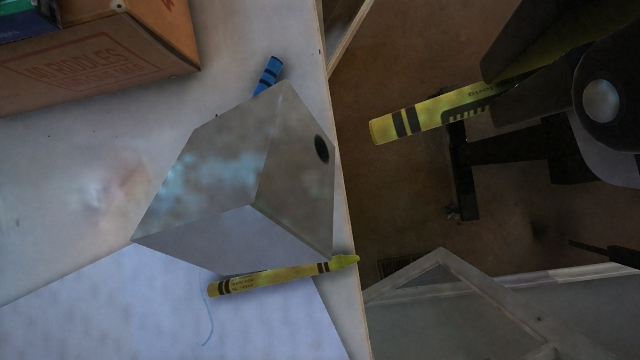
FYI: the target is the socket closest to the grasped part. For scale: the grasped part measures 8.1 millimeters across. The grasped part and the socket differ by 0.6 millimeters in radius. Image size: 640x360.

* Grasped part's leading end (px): (372, 133)
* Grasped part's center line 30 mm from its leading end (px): (482, 97)
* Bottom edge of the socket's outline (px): (326, 162)
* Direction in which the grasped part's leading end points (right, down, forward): [-0.88, 0.24, 0.42]
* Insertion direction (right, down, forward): [-0.86, 0.27, 0.43]
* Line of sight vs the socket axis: 68°
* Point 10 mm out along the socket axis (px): (349, 139)
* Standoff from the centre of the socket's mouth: 16.6 mm
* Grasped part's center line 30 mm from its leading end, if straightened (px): (481, 93)
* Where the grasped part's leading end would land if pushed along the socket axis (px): (326, 150)
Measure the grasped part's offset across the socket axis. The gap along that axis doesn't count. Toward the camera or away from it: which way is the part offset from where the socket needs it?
Away
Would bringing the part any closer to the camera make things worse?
No
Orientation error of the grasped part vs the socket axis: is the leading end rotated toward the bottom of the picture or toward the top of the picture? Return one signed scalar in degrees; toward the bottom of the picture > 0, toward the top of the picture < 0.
-2
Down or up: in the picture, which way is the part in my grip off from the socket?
down
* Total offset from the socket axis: 4.1 mm
